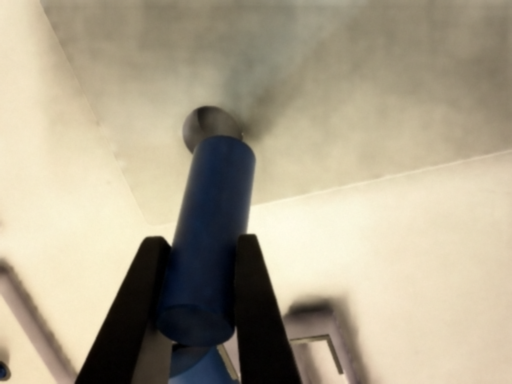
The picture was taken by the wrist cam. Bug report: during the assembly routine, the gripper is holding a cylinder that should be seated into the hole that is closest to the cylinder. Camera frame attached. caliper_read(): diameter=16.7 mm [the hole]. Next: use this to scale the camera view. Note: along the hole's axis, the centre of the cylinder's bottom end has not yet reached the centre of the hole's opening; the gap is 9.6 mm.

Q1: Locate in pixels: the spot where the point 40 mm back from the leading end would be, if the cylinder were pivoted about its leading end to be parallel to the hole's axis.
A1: (172, 241)
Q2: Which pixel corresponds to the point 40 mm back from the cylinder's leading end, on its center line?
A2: (201, 289)
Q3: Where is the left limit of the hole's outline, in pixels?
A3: (182, 133)
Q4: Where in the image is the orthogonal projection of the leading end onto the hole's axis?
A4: (201, 149)
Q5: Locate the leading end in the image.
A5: (224, 157)
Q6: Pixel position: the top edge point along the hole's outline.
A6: (211, 106)
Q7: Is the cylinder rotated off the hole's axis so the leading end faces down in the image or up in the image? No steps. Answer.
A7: Up
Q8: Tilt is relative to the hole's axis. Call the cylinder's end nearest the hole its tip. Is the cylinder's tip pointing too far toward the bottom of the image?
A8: No
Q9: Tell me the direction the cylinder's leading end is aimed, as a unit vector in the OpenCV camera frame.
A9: [0.09, -0.73, 0.68]
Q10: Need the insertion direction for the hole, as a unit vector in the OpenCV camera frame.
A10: [0.21, -0.46, 0.86]
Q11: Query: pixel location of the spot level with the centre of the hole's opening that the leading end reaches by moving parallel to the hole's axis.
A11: (233, 143)
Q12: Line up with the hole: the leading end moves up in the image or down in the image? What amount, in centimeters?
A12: Up, 0.2 cm
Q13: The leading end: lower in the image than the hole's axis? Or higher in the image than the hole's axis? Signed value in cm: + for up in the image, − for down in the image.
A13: -0.2
